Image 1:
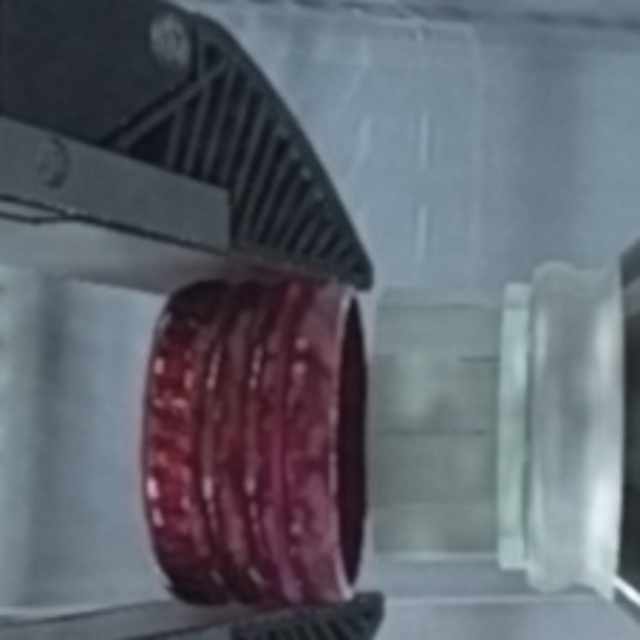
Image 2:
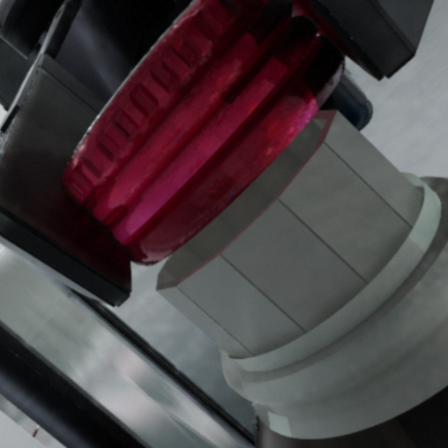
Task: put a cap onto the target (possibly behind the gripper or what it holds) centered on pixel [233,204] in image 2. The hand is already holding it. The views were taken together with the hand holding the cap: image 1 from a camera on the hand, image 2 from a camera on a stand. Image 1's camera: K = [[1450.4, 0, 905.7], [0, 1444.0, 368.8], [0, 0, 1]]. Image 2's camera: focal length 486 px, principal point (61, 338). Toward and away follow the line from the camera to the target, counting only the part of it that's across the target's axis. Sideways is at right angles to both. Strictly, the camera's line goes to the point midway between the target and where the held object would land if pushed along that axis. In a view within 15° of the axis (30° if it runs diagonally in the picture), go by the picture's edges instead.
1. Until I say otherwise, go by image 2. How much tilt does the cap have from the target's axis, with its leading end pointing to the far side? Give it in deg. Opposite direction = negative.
-1
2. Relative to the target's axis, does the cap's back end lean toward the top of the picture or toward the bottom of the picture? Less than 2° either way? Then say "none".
none
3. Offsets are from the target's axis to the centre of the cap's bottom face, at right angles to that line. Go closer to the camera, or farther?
Closer.
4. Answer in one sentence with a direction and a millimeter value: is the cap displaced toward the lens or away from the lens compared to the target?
It is displaced 2.9 mm away from the lens.
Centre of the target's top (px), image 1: (383, 424)
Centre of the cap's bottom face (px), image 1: (356, 441)
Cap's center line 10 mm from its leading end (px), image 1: (264, 442)
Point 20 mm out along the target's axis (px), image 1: (203, 424)
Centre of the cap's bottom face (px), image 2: (232, 175)
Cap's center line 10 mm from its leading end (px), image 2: (184, 128)
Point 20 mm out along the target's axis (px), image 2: (132, 110)
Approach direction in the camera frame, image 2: [0.76, 0.64, 0.11]
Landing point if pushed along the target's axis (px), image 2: (245, 187)
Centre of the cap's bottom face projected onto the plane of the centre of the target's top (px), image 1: (379, 441)
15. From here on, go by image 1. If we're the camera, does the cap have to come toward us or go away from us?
away from us
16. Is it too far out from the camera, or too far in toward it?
Too far in toward the camera, 3.5 mm.
